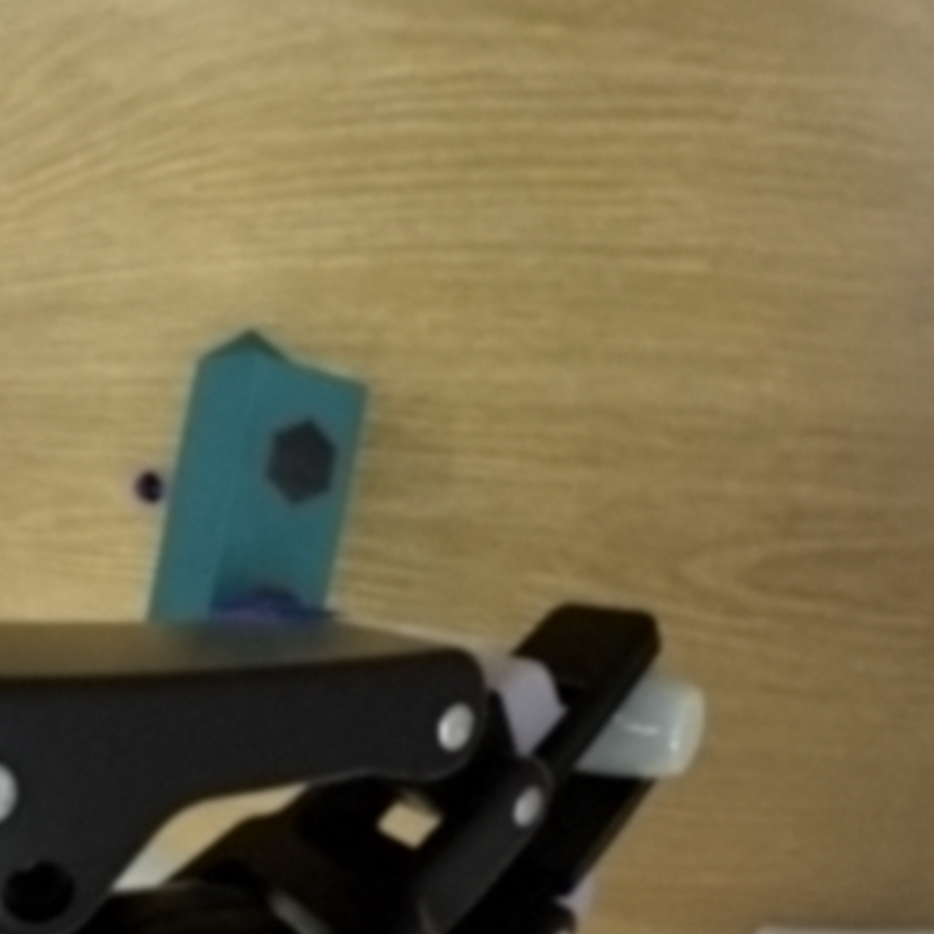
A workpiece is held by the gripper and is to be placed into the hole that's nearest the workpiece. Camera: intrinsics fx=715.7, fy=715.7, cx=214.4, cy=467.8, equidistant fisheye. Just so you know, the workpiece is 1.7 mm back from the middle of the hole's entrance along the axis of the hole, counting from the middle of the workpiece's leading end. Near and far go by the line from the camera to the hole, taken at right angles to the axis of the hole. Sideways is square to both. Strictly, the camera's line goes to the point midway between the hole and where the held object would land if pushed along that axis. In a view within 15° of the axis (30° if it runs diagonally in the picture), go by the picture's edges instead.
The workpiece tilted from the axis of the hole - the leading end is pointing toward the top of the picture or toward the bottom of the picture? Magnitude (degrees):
Down, 9 degrees

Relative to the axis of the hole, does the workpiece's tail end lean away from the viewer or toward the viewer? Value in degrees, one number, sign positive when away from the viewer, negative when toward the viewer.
2

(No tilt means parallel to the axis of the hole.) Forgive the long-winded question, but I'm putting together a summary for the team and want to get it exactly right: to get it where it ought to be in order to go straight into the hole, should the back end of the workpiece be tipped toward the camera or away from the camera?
Toward

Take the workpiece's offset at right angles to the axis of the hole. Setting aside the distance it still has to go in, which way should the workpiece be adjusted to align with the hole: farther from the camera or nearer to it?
Farther

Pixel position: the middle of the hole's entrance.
(268, 628)

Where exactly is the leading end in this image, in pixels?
(227, 628)

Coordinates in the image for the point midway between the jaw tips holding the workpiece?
(623, 673)

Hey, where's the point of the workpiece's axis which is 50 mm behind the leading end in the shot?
(349, 659)

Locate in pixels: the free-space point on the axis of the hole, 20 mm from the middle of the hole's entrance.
(305, 649)

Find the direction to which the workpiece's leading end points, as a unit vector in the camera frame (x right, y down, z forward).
[-0.54, 0.04, 0.84]

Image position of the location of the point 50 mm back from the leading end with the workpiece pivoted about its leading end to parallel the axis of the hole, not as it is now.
(328, 689)

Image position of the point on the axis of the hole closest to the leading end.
(271, 630)

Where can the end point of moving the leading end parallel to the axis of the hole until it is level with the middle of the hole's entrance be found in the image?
(224, 626)
